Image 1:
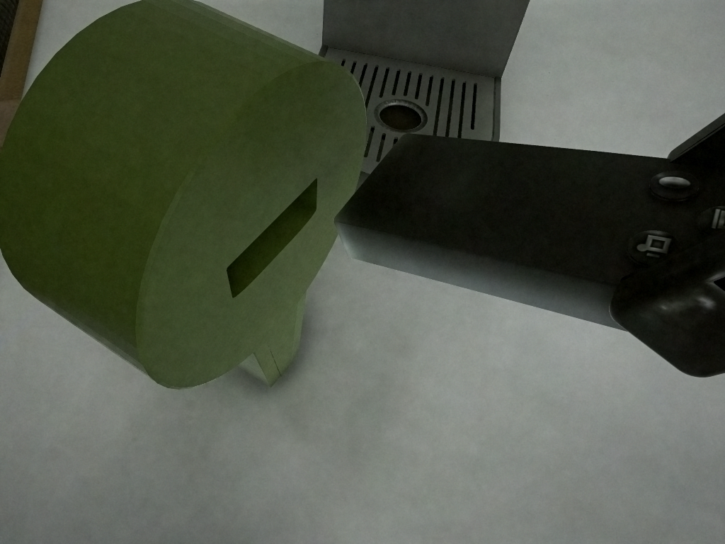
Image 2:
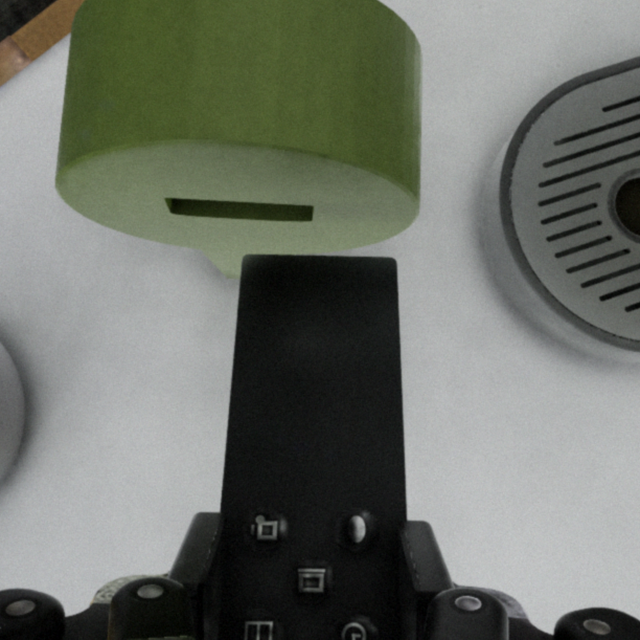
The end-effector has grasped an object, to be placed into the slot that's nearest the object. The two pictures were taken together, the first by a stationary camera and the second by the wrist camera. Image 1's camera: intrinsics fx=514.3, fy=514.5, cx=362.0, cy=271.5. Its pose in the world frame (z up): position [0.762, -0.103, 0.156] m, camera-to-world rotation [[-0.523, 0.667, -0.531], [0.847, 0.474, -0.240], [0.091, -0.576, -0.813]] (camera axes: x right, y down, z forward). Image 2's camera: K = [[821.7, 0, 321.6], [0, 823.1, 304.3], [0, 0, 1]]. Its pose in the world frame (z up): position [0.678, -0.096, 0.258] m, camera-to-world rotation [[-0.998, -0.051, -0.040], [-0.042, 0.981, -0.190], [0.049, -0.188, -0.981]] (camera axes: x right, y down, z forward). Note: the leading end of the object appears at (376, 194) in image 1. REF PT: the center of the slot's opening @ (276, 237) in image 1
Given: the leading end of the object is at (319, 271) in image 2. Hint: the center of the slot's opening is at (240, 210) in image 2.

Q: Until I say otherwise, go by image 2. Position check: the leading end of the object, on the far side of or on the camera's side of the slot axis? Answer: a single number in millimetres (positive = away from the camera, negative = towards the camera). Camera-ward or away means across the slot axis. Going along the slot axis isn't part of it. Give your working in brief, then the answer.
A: Image 2: leading end at (319, 271), slot at (240, 210)
Image 1: leading end at (376, 194), slot at (276, 237)
Let g be the gap along the axis, d the offset away from image 2's camera, and s the offset to the right in image 2
s ≈ 21.6 mm
In image 2 it looks 13.9 mm out along the axis: 0.96 g + 0.29 d - 0.01 s = 13.9
In image 1 it looks -24.0 mm across the axis (down is positive): 0.54 d - 0.84 s = -24.0
Solving: g = 18.0 mm, d = -10.8 mm
=> -10.8

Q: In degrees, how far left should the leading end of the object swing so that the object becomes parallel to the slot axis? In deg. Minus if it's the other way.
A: 0

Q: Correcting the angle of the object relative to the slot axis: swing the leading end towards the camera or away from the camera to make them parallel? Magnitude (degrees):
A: 21° towards

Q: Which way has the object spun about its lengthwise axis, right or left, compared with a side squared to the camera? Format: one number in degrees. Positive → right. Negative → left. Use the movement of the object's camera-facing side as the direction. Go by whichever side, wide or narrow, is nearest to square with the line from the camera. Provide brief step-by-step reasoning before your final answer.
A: Across its leading end, its midline runs from (244, 269) to (394, 272)
Square to the camera, that would run from (244, 269) to (394, 273)
So it's rolled about 1° left
=> -1

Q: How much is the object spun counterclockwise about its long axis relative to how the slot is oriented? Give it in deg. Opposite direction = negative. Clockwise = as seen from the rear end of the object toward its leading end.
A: 3

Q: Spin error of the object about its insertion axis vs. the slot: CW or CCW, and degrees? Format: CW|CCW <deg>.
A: CCW 3

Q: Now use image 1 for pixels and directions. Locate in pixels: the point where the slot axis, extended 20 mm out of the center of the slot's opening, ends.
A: (336, 271)

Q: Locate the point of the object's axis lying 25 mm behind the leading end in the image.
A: (459, 210)

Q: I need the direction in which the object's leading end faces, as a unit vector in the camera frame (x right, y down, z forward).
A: [-0.82, -0.23, 0.52]

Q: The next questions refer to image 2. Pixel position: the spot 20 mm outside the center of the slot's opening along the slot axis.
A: (236, 282)

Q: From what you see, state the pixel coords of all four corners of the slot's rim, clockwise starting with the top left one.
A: (163, 197), (314, 205), (311, 222), (171, 215)

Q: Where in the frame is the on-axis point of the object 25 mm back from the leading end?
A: (317, 356)

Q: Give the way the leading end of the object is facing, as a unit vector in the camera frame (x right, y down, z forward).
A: [0.02, -0.85, 0.53]

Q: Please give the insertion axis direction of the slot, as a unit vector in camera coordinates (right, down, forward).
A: [0.04, -0.98, 0.19]

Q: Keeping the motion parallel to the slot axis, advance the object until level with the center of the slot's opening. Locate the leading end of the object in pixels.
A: (322, 203)

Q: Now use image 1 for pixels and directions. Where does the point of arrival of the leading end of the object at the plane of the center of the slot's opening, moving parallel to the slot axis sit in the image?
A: (321, 166)

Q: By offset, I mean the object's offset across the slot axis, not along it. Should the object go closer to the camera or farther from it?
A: Closer

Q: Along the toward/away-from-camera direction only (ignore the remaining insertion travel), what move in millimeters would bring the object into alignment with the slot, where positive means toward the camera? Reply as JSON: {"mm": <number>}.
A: {"mm": 4.8}

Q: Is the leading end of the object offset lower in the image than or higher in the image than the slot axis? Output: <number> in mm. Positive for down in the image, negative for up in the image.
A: -23.7

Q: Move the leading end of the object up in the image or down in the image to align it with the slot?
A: down
